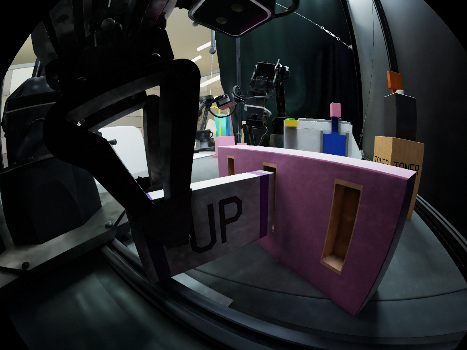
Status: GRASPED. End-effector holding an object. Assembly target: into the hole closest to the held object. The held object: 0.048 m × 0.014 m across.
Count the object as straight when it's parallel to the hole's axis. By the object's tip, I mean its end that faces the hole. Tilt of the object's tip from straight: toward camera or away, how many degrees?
Away, 8°
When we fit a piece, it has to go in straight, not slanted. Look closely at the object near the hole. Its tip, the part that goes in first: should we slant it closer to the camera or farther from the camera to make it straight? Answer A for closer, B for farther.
A
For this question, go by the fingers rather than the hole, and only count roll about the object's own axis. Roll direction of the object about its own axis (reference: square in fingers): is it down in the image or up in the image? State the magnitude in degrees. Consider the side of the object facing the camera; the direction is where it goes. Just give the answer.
0°
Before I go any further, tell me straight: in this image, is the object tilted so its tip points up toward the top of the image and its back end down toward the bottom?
Yes
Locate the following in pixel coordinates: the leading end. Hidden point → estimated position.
(266, 202)
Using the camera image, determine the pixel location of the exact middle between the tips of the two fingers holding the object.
(176, 237)
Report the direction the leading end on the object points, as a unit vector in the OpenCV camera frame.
[0.78, -0.21, 0.59]
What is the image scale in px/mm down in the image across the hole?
1.3
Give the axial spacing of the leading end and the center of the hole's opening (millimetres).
2 mm
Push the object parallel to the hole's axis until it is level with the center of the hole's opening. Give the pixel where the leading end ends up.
(269, 201)
